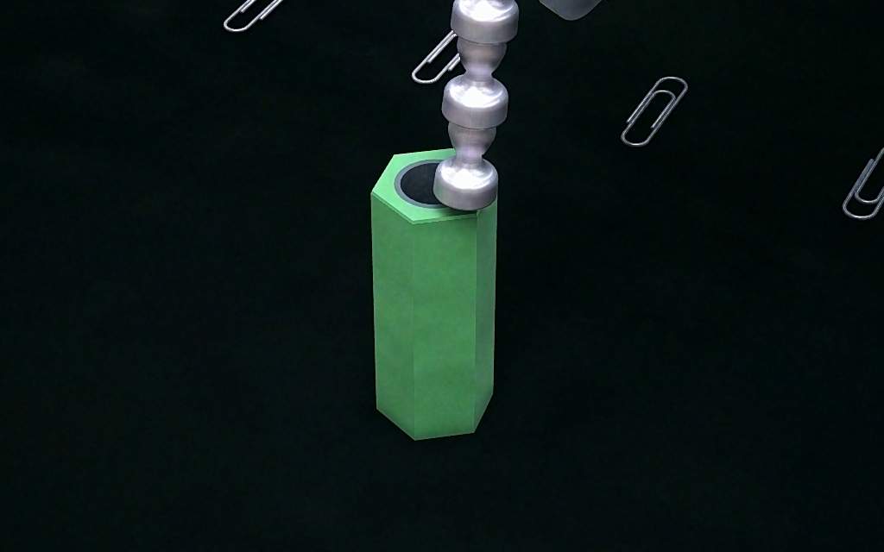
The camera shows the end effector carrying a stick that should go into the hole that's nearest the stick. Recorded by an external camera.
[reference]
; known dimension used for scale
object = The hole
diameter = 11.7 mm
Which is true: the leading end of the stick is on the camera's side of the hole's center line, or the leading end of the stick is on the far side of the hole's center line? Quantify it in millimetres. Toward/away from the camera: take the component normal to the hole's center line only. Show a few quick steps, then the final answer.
Bottom at (464,193), hole at (434,183)
Gap along the axis ≈ 2.5 mm
Pushed straight in, it lands at (464,205)
Its miss has a component of 22.2 px towards the camera
Scale that way ≈ 3.61 px/mm
Offset = 22.2 / 3.61 = 6.1 mm
Answer: 6.1 mm to the camera's side
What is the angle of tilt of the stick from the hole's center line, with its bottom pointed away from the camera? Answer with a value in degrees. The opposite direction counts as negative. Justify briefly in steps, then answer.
If it were straight, the stick would be seen about 52° from end-on
It's seen about 57° from end-on
Its top leans 57 - 52 = 5° away from the camera, so its bottom points towards the camera
Answer: -5
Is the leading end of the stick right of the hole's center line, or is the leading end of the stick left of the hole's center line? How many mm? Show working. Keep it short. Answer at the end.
Bottom at (464,193), hole at (434,183)
Gap along the axis ≈ 2.5 mm
Pushed straight in, it lands at (464,205)
Its miss has a component of 30.2 px right
Scale that way ≈ 5.89 px/mm
Offset = 30.2 / 5.89 = 5.1 mm
Answer: 5.1 mm right
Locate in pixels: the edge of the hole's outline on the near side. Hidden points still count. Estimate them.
(434,204)
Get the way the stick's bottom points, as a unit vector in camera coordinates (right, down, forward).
[-0.09, 0.81, 0.58]
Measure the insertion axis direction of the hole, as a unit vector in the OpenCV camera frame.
[0.00, 0.77, 0.64]
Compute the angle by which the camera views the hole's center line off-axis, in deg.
53
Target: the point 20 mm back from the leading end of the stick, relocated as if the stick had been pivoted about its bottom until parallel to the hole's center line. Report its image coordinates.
(465,96)
